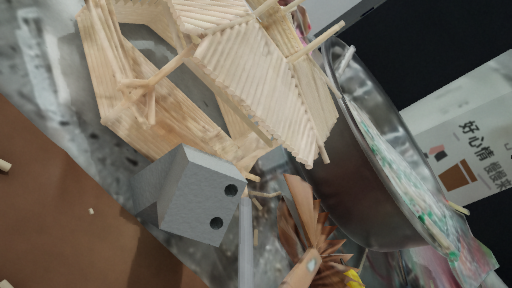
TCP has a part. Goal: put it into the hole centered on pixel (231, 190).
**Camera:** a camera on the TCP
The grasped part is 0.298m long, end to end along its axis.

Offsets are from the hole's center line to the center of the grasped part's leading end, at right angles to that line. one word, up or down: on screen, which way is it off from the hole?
down
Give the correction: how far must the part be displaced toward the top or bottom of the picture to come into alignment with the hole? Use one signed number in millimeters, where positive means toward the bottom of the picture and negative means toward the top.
-6.9 mm
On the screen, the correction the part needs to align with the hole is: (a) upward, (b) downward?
(a) upward
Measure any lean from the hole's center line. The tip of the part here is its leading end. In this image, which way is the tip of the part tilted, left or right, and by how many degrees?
Right, 12.6 degrees
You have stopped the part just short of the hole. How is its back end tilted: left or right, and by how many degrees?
Left, 12.6°
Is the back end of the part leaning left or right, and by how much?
Left, 12.6°
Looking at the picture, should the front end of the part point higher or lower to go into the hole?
lower
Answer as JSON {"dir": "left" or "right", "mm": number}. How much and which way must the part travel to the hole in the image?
{"dir": "left", "mm": 7.9}
